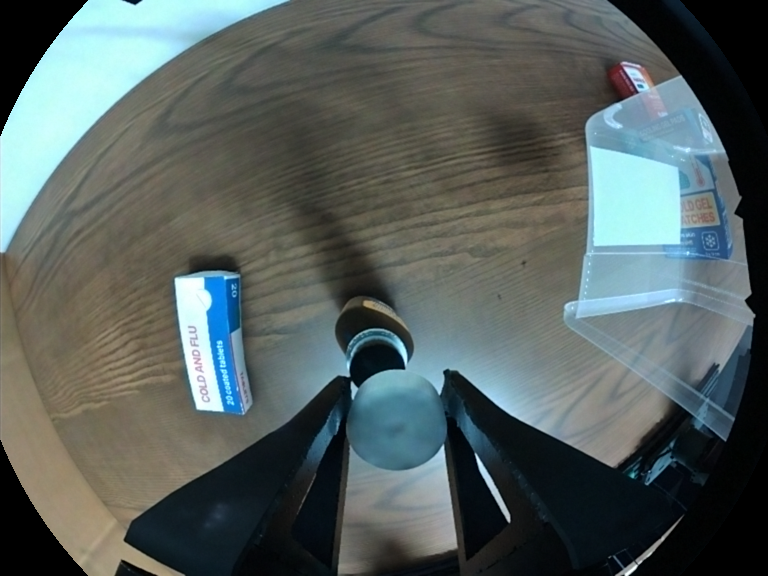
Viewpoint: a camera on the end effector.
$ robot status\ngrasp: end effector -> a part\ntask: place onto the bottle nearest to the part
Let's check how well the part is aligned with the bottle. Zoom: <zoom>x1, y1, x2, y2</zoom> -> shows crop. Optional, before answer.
<zoom>320, 310, 470, 460</zoom>
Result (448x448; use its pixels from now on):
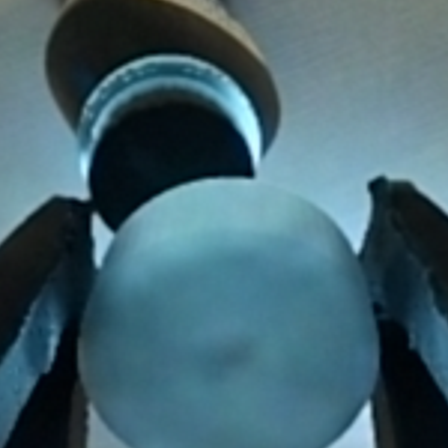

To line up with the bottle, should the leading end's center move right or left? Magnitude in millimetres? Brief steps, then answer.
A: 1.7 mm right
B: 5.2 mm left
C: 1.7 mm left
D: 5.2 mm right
Leading end at [230, 301], bottle at [171, 182]
Gap along the axis ≈ 31.4 mm
Pushed straight on, it lands at [209, 196]
Its miss has a component of 35.4 px right
Scale that way ≈ 6.83 px/mm
Offset = 35.4 / 6.83 = 5.2 mm
So: B

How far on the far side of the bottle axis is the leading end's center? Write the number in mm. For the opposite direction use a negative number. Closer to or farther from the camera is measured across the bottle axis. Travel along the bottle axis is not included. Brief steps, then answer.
Leading end at [230, 301], bottle at [171, 182]
Gap along the axis ≈ 31.4 mm
Pushed straight on, it lands at [209, 196]
Its miss has a component of 18.9 px to the far side
Scale that way ≈ 6.21 px/mm
Offset = 18.9 / 6.21 = 3.0 mm
So: 3.0

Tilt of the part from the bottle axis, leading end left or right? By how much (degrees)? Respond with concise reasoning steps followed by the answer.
Leading end at [230, 301]
10 mm back along its center line: [229, 344]
If it were straight, that would be at [239, 348]
The difference has a component of 9.6 px left
At about 9.8 px/mm, that's 9.6 / 9.8 = 1.0 mm
Its rear end leans asin(1.0 / 10) = 6° that way, so its leading end points right
So: 6° right

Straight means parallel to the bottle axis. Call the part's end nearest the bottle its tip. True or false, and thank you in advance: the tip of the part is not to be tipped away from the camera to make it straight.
True

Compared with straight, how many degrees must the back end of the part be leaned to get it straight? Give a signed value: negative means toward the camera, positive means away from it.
+4°

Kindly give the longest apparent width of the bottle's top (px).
172

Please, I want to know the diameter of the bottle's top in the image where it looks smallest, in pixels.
155

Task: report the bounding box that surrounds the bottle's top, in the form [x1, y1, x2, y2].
[85, 100, 257, 258]

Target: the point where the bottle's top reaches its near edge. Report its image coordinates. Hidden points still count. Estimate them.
[159, 101]

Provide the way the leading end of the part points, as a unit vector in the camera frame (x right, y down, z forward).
[0.05, -0.03, 1.00]

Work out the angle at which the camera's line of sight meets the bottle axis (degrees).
22

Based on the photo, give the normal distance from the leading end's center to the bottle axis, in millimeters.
6.0
